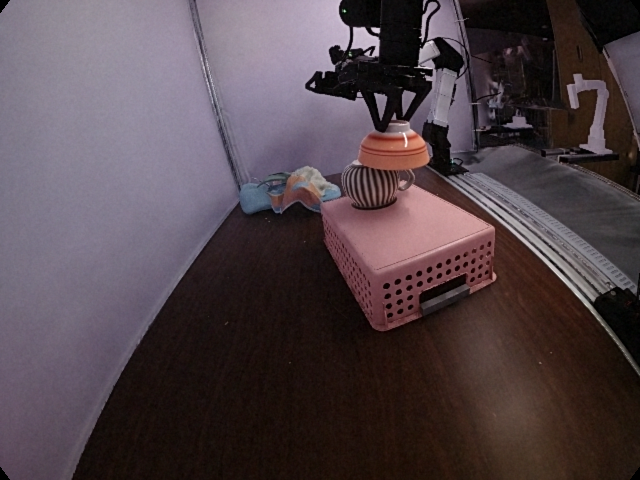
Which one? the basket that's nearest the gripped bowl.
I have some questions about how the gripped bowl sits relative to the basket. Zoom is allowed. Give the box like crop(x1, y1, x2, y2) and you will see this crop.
crop(270, 40, 570, 340)
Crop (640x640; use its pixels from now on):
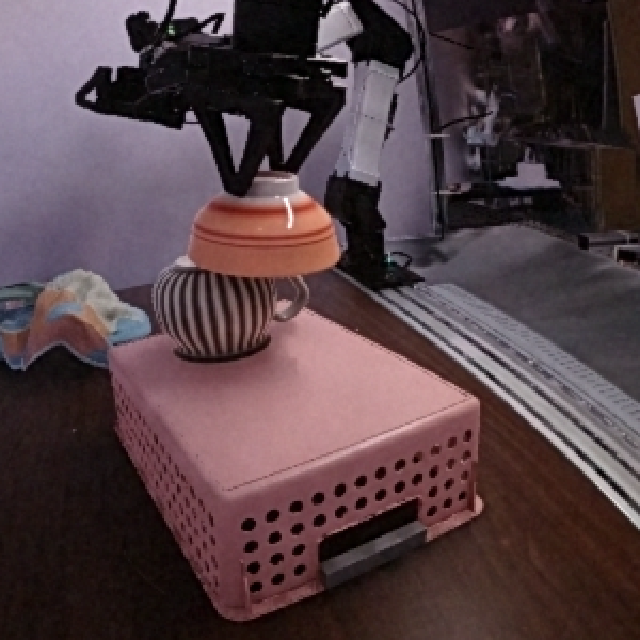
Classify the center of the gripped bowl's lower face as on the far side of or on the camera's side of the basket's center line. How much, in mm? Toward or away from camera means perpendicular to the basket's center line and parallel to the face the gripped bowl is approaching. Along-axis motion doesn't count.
Hard to tell from this view: somewhere between 26.0 mm to the far side and 42.0 mm to the far side. A closer look or another angle would help.
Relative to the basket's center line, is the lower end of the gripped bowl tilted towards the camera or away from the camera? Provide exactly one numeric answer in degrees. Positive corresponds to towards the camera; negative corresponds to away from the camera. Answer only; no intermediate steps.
-5
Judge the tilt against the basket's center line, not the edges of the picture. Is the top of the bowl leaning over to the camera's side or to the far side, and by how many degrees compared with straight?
To the camera's side, 5 degrees.
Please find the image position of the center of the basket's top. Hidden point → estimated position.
(265,366)
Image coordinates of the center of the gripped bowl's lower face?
(263,252)
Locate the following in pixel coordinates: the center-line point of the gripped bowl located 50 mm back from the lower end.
(261,187)
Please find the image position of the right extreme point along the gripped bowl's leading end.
(339,253)
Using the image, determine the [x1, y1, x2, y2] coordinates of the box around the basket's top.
[107, 298, 480, 498]
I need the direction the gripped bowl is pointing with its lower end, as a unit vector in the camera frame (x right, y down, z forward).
[0.12, 0.82, 0.56]
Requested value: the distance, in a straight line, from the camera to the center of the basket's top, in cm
44.0 cm
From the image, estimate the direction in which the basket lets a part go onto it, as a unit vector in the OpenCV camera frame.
[0.21, 0.86, 0.46]
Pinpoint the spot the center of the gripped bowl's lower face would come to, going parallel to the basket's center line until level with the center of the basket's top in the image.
(275,350)
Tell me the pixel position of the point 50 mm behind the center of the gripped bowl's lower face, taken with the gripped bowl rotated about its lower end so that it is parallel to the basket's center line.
(253,187)
